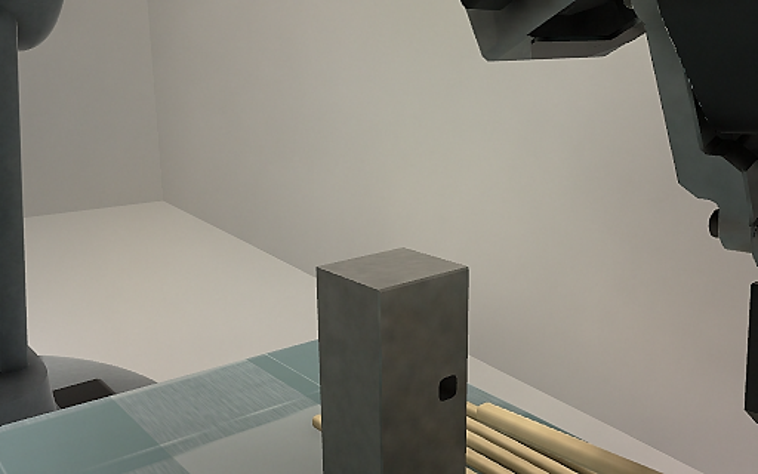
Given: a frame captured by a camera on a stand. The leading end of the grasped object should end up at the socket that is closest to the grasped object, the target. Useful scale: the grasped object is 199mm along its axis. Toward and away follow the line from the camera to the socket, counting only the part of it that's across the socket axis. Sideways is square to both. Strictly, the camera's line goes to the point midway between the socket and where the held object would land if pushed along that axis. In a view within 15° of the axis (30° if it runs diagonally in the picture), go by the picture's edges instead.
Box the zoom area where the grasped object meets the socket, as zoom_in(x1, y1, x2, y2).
zoom_in(380, 284, 570, 474)
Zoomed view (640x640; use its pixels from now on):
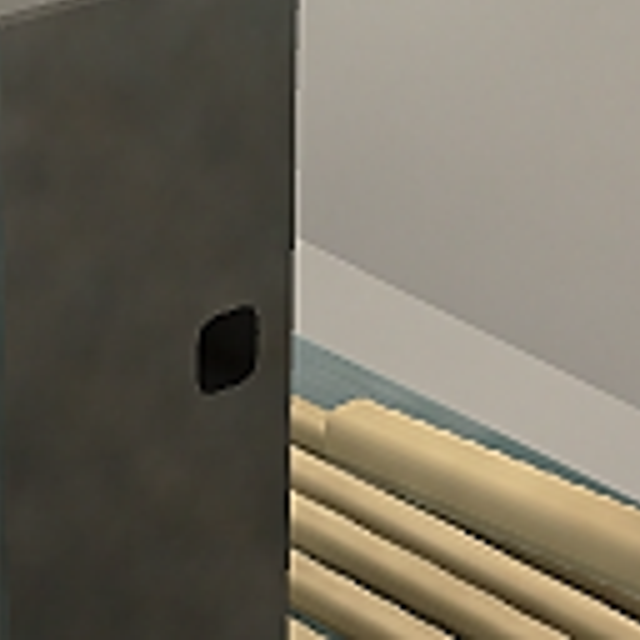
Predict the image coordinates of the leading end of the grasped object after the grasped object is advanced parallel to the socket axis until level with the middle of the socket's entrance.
(208, 364)
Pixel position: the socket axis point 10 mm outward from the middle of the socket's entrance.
(303, 385)
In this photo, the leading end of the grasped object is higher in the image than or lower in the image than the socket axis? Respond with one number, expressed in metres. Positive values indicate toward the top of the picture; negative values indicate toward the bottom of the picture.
-0.0020
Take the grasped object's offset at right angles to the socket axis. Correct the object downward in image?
No
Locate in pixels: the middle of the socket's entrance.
(227, 349)
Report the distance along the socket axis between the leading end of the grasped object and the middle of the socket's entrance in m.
0.0176 m
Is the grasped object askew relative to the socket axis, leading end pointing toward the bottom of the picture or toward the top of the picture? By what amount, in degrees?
Down, 2.6°
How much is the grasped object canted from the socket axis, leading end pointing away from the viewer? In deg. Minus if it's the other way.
1.3
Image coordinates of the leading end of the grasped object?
(343, 430)
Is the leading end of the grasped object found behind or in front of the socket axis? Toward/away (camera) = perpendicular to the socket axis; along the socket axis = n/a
In front
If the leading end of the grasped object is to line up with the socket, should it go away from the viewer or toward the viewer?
Away
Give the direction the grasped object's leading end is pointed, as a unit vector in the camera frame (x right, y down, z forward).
[-0.63, -0.13, 0.77]
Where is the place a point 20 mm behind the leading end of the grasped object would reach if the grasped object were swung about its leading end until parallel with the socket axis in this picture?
(517, 514)
